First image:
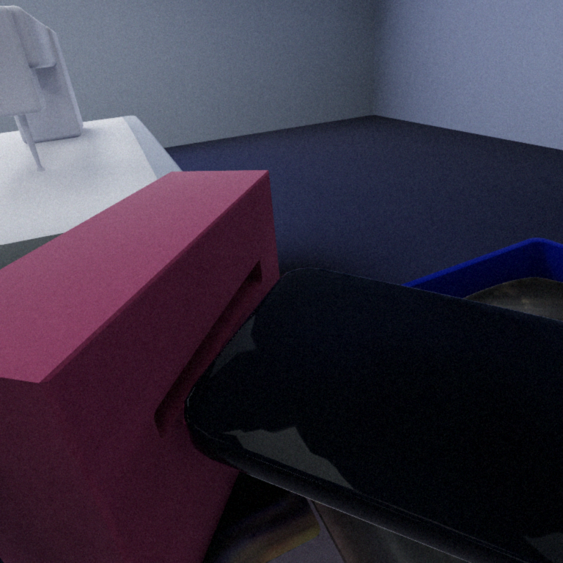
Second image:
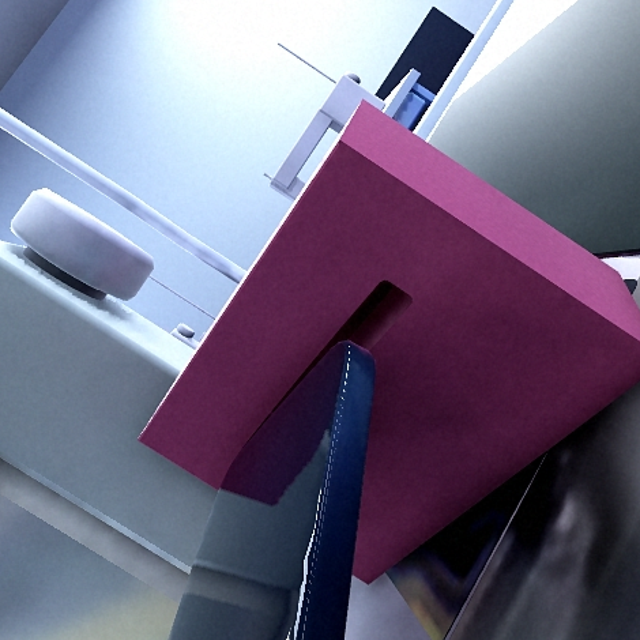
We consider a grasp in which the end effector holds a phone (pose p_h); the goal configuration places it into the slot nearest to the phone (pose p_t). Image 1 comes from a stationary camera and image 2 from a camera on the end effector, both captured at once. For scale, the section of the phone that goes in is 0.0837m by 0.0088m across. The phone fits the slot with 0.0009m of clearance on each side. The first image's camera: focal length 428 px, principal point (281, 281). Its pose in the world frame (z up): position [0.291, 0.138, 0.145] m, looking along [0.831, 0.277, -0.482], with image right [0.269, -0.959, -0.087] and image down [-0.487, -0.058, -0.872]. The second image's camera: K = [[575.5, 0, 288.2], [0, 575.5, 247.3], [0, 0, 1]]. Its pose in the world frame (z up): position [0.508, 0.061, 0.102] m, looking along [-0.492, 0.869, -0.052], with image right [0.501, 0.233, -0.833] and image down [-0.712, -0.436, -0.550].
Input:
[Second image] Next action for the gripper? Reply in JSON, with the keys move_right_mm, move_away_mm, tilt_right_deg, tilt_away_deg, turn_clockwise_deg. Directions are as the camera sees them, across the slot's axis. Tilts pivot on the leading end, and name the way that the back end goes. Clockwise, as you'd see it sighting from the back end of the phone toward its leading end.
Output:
{"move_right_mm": 4.4, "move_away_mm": -3.3, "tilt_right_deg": -4, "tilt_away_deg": -9, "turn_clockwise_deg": 1}
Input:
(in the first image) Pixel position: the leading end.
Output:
(242, 331)
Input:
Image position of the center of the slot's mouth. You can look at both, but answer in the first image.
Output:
(221, 329)
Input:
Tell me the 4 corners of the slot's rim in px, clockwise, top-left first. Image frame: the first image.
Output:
(259, 258), (262, 280), (161, 441), (152, 412)
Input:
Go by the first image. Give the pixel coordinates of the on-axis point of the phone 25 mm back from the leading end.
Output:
(316, 353)
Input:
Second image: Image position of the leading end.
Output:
(291, 409)
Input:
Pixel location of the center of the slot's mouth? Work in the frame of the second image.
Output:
(315, 384)
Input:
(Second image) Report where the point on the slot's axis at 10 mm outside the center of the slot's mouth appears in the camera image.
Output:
(308, 407)
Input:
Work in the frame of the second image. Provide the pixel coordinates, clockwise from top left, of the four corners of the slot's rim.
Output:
(383, 277), (416, 299), (262, 468), (236, 452)
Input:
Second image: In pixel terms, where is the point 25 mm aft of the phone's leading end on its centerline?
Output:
(272, 487)
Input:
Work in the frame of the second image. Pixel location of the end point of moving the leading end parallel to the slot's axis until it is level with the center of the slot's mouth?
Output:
(298, 388)
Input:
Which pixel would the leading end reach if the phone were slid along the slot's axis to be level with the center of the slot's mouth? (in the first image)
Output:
(215, 329)
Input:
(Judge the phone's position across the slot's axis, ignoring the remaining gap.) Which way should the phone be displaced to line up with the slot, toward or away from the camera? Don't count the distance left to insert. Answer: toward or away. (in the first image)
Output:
away
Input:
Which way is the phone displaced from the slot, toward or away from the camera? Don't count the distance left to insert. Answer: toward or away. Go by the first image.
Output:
toward
